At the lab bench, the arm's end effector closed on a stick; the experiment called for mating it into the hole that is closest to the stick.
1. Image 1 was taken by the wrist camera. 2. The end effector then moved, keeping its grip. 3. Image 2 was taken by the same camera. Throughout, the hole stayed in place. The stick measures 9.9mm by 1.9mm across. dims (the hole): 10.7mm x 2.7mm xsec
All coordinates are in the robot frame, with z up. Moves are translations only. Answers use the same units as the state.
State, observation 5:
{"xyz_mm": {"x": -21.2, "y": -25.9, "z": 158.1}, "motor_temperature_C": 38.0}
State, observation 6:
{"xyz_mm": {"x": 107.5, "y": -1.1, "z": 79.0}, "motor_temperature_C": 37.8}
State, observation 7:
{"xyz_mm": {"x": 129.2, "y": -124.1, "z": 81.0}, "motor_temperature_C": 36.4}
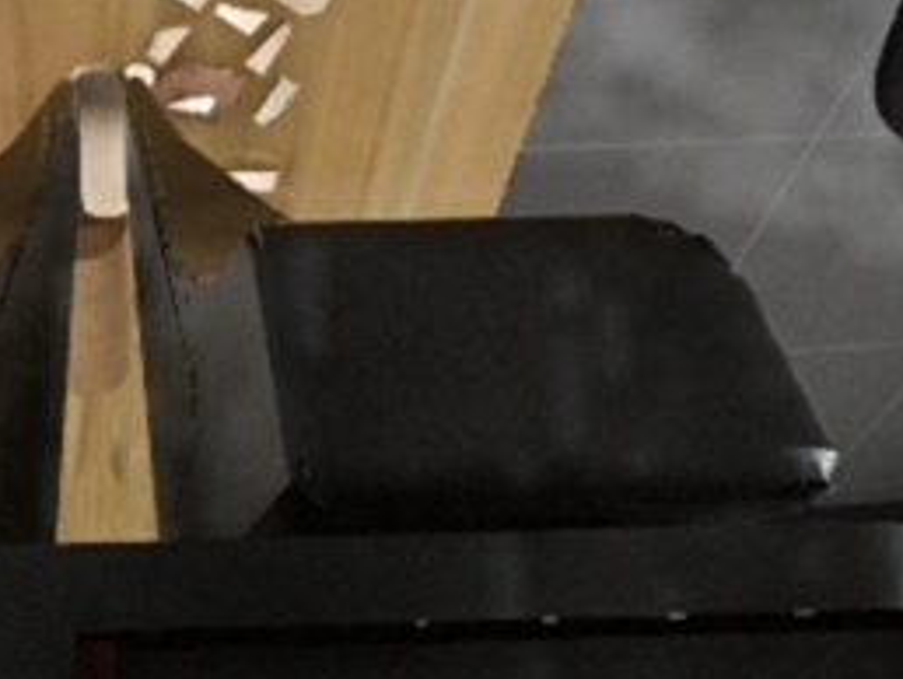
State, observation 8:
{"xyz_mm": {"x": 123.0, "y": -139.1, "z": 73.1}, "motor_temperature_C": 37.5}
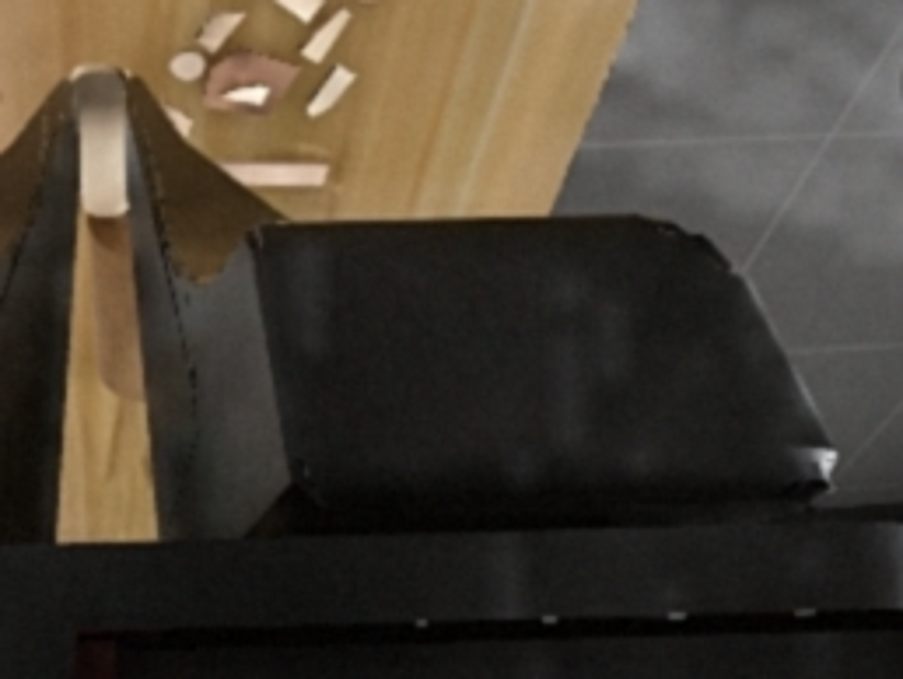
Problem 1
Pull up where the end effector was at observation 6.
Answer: {"x": 107.5, "y": -1.1, "z": 79.0}
